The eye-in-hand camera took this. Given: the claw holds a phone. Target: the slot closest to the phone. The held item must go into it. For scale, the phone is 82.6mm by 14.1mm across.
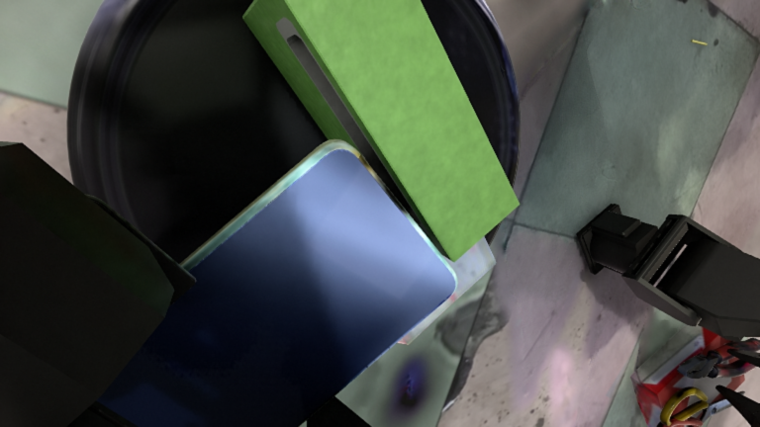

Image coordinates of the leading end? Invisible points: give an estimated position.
(406, 212)
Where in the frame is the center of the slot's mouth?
(359, 139)
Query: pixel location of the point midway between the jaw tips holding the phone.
(253, 342)
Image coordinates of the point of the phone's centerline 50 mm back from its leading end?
(309, 294)
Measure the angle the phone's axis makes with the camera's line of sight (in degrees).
86°
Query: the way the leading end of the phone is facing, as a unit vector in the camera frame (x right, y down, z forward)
[0.76, -0.65, 0.01]
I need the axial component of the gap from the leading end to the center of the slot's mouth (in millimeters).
3.7 mm
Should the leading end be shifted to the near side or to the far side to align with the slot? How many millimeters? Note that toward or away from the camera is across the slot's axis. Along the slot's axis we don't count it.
far side, 0.7 mm
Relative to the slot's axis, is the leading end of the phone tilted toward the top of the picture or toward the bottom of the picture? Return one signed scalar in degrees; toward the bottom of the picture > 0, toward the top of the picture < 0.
-1
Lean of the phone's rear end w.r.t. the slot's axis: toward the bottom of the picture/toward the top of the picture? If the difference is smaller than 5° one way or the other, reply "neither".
neither
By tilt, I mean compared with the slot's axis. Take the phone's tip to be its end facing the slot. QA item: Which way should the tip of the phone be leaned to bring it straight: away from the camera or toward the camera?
The tip should be leaned 8° away from the camera.
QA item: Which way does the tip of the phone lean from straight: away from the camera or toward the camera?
The tip leans 8° toward the camera.
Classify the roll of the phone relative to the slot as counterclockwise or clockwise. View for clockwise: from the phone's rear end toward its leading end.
counterclockwise
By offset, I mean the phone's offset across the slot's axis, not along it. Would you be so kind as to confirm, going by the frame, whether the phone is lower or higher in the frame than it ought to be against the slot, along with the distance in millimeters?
Lower, 33.9 mm
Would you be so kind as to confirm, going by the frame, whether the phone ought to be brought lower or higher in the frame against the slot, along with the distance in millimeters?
Higher, 33.9 mm
